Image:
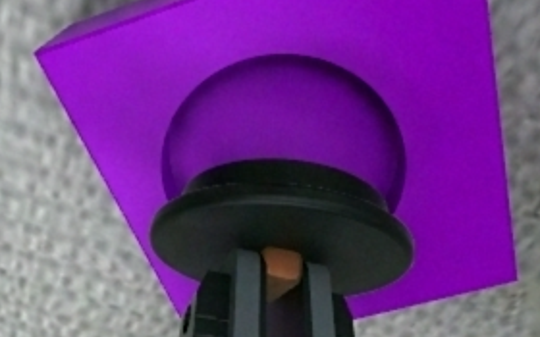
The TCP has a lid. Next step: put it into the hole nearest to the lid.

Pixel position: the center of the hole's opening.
(283, 178)
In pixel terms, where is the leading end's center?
(284, 211)
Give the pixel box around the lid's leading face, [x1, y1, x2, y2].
[181, 157, 387, 250]
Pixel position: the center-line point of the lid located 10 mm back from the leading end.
(281, 250)
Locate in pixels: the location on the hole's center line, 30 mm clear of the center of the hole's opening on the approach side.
(283, 242)
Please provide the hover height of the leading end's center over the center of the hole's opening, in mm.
15.5
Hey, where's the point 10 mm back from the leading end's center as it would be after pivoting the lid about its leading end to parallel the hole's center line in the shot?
(284, 234)
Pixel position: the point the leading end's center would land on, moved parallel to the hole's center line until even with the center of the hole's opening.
(284, 181)
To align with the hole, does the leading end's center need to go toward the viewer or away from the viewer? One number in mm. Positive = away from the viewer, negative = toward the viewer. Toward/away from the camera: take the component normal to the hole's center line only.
-0.8
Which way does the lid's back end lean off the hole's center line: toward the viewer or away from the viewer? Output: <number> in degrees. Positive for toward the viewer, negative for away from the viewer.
-34
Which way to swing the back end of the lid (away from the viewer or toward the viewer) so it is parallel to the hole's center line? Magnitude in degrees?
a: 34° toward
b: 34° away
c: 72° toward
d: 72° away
a
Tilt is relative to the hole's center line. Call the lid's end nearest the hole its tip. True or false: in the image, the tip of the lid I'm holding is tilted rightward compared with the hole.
True
